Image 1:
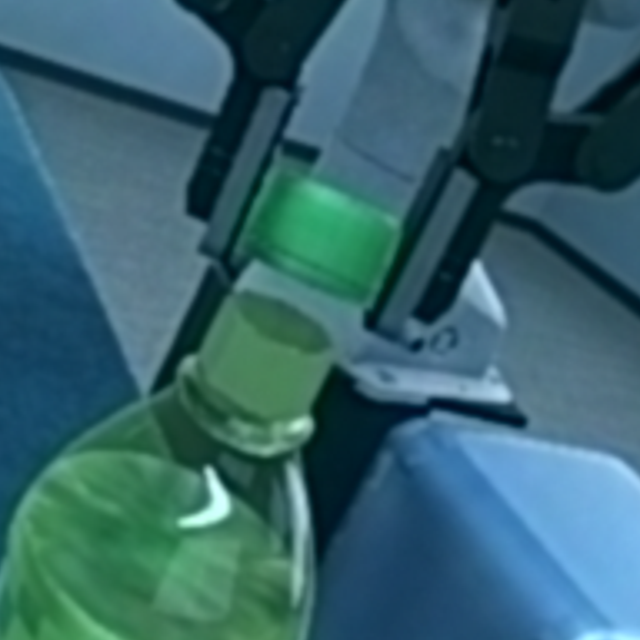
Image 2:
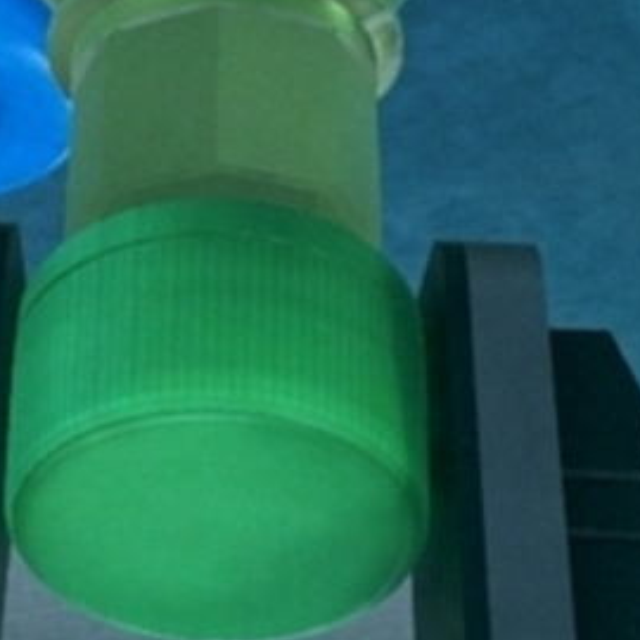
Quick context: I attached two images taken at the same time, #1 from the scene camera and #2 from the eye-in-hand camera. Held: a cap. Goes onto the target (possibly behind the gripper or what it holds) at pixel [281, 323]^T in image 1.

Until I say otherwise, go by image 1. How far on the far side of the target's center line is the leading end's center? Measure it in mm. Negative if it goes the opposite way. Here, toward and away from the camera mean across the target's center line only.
2.8

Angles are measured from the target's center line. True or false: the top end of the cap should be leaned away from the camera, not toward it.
False

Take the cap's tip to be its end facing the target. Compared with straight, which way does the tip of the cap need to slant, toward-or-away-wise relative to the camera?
Away from the camera
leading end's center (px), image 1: (302, 277)
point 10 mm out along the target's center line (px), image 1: (302, 280)
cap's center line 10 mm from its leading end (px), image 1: (322, 233)
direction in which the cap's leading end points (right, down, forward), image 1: [-0.42, 0.91, -0.07]
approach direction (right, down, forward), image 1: [-0.41, 0.89, 0.20]
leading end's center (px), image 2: (217, 337)
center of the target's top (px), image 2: (219, 245)
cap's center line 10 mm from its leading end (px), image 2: (215, 443)
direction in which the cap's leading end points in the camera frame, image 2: [0.09, -0.70, 0.71]
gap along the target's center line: 9.5 mm
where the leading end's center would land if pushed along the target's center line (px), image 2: (218, 228)
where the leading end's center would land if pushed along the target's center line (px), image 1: (282, 317)
